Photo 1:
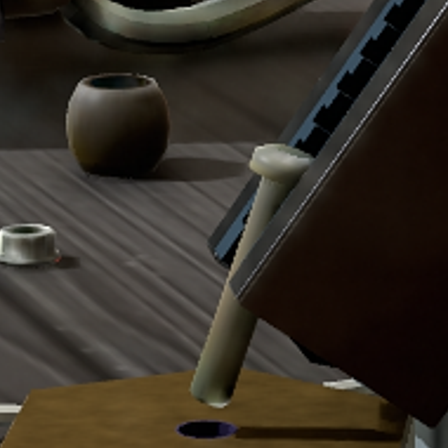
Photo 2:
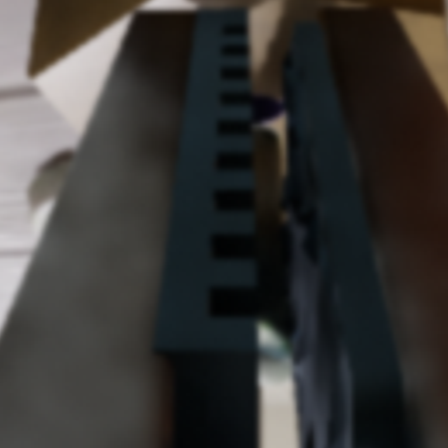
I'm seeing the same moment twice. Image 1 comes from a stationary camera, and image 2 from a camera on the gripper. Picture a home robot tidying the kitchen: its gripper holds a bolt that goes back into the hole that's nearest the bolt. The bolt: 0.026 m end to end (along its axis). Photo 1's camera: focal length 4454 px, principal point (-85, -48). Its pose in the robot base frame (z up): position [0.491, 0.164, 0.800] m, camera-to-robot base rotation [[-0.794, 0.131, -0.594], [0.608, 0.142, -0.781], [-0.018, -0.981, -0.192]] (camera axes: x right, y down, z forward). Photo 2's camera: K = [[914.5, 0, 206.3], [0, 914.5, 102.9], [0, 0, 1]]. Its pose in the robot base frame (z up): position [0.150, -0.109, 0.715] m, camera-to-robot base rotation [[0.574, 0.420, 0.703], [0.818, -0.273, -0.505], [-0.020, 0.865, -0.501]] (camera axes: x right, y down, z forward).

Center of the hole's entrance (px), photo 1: (206, 429)
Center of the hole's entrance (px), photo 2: (255, 109)
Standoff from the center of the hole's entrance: 3.0 mm
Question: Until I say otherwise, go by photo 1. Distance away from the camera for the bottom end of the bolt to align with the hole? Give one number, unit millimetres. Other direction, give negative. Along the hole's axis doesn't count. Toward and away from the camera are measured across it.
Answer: +0.4
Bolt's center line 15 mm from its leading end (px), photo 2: (263, 257)
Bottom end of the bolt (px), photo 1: (208, 401)
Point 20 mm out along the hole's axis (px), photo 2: (256, 307)
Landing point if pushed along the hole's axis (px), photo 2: (259, 109)
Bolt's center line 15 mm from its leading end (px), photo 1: (256, 258)
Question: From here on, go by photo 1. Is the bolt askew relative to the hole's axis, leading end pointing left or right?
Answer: Left
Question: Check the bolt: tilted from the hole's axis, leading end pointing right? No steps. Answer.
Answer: No
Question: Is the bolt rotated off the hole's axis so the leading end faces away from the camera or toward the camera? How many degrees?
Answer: 2° toward
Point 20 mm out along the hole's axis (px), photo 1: (205, 230)
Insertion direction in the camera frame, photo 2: [0.02, -0.87, 0.50]
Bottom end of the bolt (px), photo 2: (259, 136)
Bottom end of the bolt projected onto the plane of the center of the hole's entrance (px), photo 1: (208, 430)
